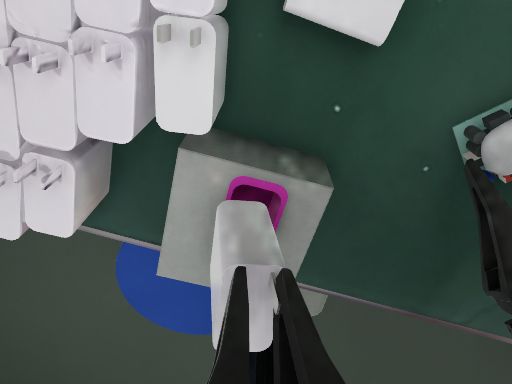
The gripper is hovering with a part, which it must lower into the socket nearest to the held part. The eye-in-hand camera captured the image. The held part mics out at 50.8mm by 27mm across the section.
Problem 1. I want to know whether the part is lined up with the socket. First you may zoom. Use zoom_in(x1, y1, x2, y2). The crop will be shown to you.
zoom_in(150, 150, 380, 380)
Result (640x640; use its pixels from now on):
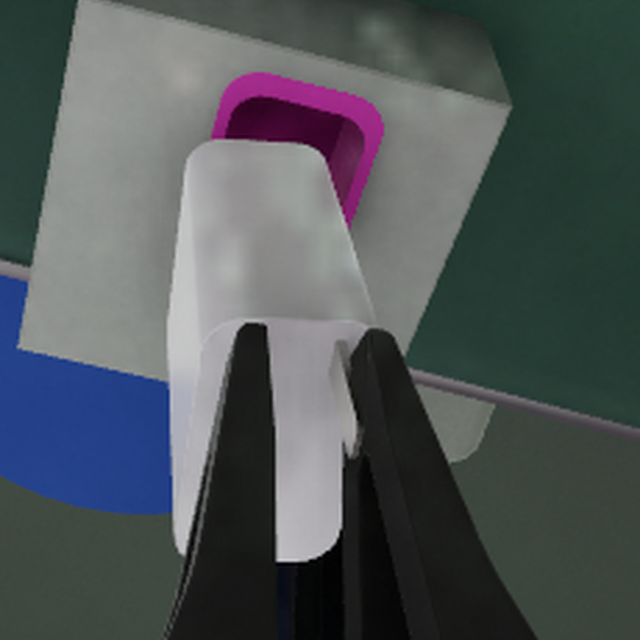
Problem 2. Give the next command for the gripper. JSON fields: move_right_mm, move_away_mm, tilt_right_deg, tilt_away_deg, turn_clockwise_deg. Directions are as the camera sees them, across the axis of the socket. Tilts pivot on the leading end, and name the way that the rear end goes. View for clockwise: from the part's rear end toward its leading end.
{"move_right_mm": 4.8, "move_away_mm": -1.0, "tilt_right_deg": -10, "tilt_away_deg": 1, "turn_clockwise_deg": 6}
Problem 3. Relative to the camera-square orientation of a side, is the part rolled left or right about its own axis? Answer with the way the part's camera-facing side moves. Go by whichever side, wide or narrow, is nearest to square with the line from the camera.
right
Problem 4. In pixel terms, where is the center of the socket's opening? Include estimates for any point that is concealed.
(273, 210)
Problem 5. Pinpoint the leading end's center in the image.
(244, 252)
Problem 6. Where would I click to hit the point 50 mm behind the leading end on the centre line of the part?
(274, 447)
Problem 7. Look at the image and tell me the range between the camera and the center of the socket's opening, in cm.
20.4 cm
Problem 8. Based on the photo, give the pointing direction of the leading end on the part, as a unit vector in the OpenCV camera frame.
[-0.14, -0.47, 0.87]
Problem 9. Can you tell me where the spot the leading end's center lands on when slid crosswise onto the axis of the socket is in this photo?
(269, 250)
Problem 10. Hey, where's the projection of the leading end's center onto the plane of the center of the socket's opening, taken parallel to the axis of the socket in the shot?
(249, 211)
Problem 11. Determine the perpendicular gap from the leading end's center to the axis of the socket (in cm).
0.5 cm
